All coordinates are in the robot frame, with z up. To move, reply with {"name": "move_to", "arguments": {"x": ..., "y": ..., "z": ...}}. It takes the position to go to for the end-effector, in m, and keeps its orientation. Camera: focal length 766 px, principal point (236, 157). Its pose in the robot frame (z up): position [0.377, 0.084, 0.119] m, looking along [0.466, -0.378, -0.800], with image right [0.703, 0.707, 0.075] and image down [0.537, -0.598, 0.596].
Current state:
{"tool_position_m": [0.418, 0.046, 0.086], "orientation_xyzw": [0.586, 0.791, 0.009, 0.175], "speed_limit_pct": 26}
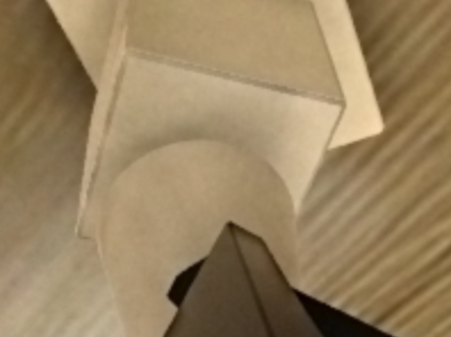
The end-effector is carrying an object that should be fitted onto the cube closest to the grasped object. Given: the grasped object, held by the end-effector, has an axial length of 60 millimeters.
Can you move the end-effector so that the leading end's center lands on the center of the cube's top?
{"name": "move_to", "arguments": {"x": 0.418, "y": 0.048, "z": 0.077}}
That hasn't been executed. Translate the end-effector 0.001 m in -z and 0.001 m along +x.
{"name": "move_to", "arguments": {"x": 0.419, "y": 0.046, "z": 0.085}}
